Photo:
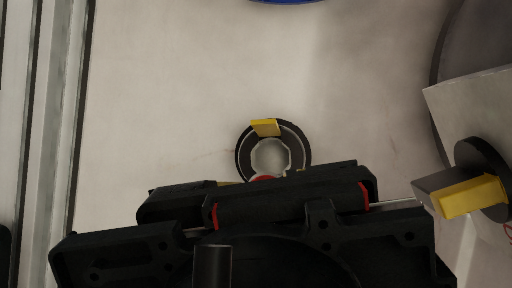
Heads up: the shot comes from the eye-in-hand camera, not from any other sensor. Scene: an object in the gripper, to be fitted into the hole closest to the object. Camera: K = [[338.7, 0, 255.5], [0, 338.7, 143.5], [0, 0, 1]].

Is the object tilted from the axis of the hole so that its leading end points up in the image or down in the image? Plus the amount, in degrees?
Unclear from this view: somewhere between 17° up and 26° down. I'd look again from closer, or from another side.

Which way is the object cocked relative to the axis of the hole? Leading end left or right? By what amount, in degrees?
Unclear from this view: somewhere between 24° left and 19° right. A closer look or another angle would help.

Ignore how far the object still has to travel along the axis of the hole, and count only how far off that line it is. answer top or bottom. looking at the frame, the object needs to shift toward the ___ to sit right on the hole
top

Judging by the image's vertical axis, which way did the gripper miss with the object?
Down
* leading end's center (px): (266,189)
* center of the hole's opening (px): (271,161)
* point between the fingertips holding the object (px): (265,188)
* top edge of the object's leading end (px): (266,170)
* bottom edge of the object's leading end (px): (266,208)
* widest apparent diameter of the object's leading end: 39 px
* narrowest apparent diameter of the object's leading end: 37 px
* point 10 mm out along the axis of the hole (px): (269,163)
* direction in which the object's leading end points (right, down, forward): [0.05, -0.22, 0.97]
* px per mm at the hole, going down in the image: 1.6

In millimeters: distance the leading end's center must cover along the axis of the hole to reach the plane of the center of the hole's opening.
Unclear when looking along the axis: probably 12 to 35 mm. A look from the side would settle it.
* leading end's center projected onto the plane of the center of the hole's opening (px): (271,180)
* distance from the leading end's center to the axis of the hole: 12.0 mm
